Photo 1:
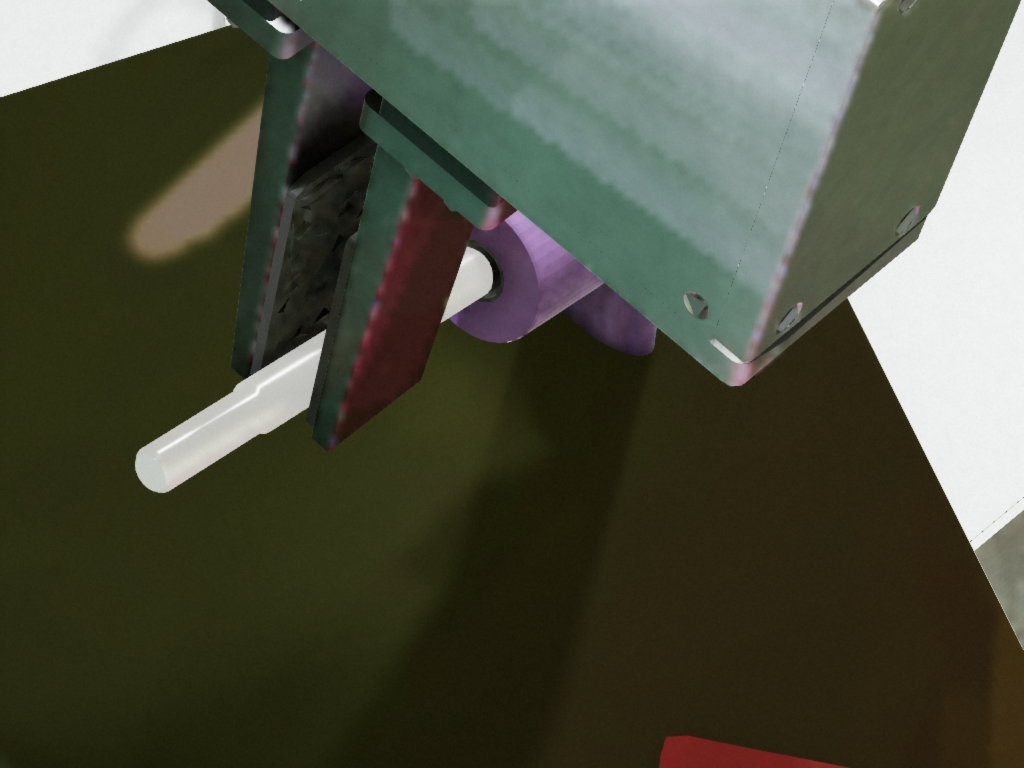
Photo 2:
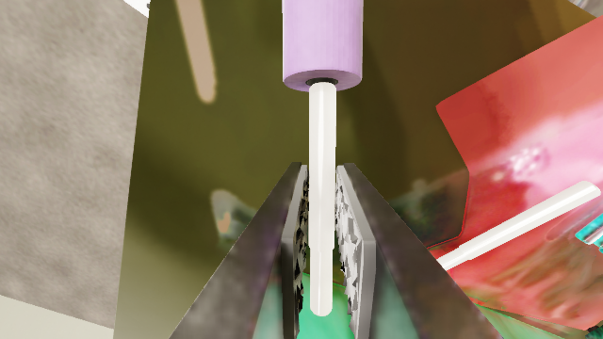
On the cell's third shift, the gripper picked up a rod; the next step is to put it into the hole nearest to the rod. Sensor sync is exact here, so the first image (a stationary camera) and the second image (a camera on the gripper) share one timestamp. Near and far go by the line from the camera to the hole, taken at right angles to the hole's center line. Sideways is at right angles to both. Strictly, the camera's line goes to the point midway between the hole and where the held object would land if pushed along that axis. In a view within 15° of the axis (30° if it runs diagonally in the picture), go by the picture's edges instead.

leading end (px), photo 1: (475, 268)
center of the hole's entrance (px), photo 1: (477, 271)
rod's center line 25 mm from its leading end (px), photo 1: (384, 325)
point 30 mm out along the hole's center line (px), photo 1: (367, 340)
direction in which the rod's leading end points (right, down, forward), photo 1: [0.62, -0.41, 0.67]
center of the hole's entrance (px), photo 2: (321, 82)
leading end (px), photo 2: (322, 85)
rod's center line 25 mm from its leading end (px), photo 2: (322, 155)
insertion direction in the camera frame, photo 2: [0.00, -1.00, -0.07]
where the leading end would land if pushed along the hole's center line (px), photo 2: (322, 81)
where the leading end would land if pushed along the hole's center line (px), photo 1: (481, 265)

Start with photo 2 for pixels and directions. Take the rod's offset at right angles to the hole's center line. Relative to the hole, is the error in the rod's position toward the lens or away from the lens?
Toward the lens

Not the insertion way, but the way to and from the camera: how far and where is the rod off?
1.7 mm too close to the camera

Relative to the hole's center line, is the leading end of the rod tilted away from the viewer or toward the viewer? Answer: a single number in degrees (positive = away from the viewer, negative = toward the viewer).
0

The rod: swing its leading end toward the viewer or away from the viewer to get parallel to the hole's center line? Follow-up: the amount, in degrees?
0°

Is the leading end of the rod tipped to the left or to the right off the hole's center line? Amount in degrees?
0°

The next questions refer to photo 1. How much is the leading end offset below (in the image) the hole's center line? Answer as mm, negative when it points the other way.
-0.5

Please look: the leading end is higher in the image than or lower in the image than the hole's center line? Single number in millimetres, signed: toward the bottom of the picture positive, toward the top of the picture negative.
-0.5

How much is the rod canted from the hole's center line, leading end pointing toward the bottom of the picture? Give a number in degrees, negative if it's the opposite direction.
0

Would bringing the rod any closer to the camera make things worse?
Yes

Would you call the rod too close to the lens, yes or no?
Yes
